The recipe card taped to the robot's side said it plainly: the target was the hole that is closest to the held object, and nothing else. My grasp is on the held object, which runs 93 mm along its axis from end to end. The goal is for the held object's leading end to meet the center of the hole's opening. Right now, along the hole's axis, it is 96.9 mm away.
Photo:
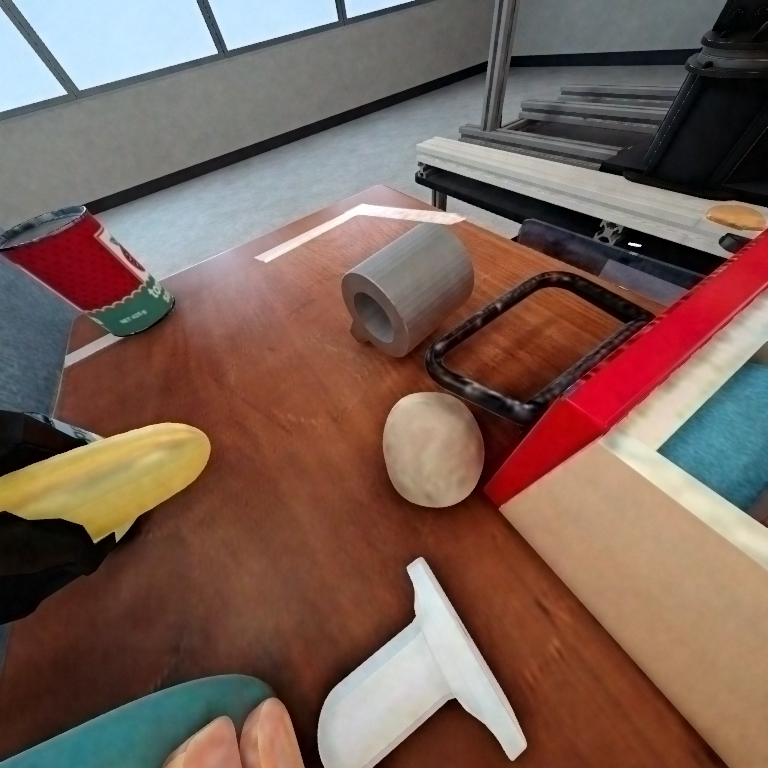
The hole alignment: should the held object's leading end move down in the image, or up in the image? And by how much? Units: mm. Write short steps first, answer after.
Leading end at (208, 438), hole at (373, 318)
Gap along the axis ≈ 96.9 mm
Pushed straight in, it lands at (371, 314)
Its miss has a component of 4.7 px up in the image
Scale that way ≈ 1.87 px/mm
Offset = 4.7 / 1.87 = 2.5 mm
Answer: Down, 2.5 mm

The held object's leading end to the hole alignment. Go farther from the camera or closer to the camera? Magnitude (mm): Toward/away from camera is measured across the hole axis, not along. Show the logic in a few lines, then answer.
Leading end at (208, 438), hole at (373, 318)
Gap along the axis ≈ 96.9 mm
Pushed straight in, it lands at (371, 314)
Its miss has a component of 1.1 px closer to the camera
Scale that way ≈ 0.77 px/mm
Offset = 1.1 / 0.77 = 1.4 mm
Answer: Farther, 1.4 mm

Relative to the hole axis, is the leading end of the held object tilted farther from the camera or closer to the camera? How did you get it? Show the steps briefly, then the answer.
If it were straight, the held object would be seen about 105° from end-on
It's seen about 91° from end-on
Its tail end leans 105 - 91 = 14° closer to the camera, so its leading end points farther from the camera
Answer: Farther

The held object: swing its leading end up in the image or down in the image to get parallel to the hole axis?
Up
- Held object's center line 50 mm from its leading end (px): (33, 516)
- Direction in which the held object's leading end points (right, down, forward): [0.73, -0.38, 0.57]
